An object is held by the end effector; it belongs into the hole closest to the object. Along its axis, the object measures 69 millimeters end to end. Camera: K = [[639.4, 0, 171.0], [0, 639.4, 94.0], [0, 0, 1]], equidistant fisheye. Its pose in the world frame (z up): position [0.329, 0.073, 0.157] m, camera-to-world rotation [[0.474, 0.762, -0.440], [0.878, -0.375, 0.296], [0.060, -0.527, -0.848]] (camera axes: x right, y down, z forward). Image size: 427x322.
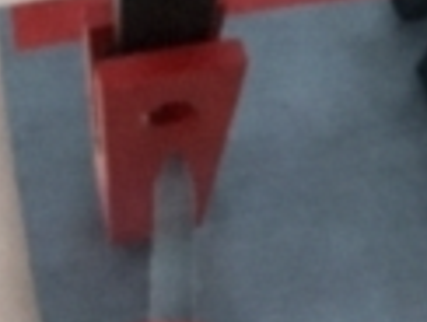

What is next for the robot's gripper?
Swing the object's tail end 13° right and 17° to the far side, pivoting on its leading end. Shift the object 0.11 cm right and 0.53 cm to the near side. Then guide it straight in.
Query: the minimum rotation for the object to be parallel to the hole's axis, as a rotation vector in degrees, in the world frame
[3, 13, 16]
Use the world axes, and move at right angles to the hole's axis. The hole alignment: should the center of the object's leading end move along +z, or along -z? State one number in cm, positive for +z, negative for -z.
+0.54
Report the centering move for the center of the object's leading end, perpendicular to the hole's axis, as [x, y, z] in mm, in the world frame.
[0.0, 0.1, 5.4]
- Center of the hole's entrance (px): [172, 117]
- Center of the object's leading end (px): [175, 154]
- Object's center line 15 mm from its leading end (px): [173, 233]
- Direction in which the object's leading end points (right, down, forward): [0.02, -0.70, 0.71]
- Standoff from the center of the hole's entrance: 0.39 cm
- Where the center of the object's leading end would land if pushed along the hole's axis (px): [169, 134]
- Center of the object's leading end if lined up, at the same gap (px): [178, 139]
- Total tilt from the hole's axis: 21°
